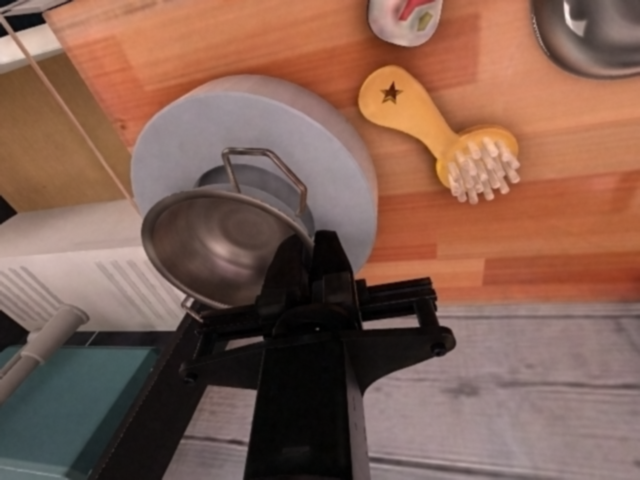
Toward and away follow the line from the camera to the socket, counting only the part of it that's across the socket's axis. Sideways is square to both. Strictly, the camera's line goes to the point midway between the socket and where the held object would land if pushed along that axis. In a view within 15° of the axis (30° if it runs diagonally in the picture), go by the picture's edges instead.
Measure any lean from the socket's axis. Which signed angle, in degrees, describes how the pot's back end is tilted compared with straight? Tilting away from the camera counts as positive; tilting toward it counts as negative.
+2°
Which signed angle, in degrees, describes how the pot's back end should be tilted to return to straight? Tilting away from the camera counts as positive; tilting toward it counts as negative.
-2°
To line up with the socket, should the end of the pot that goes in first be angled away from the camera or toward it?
away
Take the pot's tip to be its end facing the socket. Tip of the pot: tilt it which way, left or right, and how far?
4° to the right
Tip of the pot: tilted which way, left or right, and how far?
4° to the left
